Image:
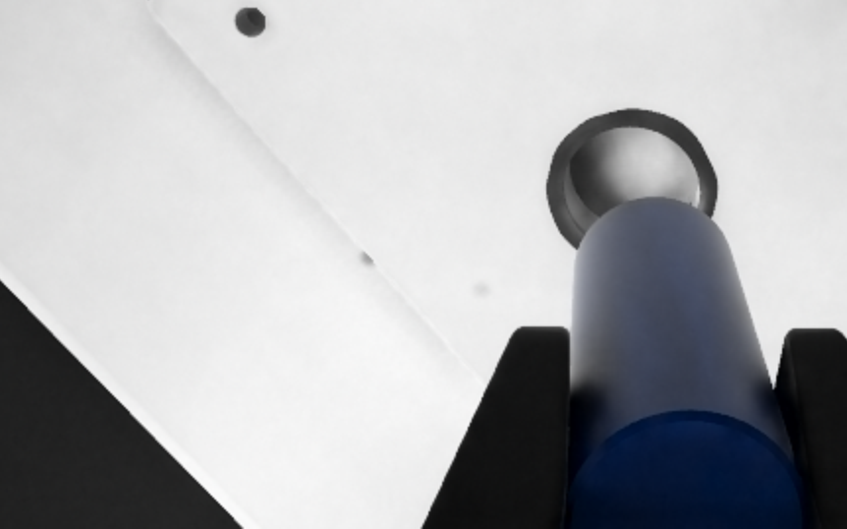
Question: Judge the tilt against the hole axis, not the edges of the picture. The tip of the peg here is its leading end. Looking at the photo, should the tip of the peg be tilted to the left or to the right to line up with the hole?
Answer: To the right.
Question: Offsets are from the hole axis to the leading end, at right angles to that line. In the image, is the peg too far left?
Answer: No
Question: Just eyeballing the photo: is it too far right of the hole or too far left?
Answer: It's too far right.
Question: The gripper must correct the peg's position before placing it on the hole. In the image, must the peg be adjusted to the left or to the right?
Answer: To the left
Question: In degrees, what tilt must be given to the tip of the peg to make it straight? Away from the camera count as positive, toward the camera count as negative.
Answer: -8°
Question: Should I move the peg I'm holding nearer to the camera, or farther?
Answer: I should move it farther.
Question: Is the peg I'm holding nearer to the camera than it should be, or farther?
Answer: It's nearer than it should be.
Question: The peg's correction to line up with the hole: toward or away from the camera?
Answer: Away
